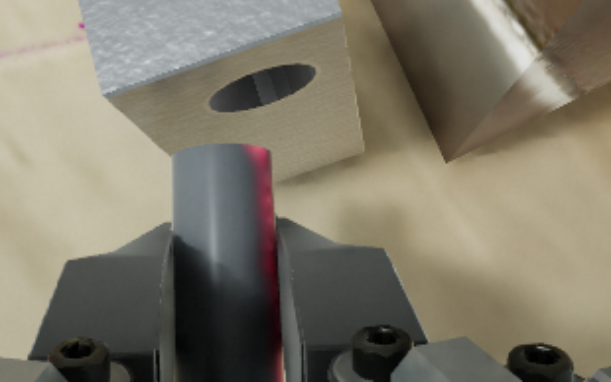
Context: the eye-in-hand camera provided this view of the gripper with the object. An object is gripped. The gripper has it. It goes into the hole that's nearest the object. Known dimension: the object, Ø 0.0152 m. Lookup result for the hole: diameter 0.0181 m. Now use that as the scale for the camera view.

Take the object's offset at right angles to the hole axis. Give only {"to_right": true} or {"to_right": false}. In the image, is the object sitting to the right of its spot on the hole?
{"to_right": false}

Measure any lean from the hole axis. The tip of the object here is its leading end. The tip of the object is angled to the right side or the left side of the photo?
It is angled to the right side.

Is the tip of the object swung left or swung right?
It's swung right.

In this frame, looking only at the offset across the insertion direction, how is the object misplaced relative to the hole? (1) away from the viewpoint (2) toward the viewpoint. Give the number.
2

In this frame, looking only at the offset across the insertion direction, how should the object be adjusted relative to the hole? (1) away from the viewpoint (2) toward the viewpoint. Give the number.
1

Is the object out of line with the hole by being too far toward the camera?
Yes
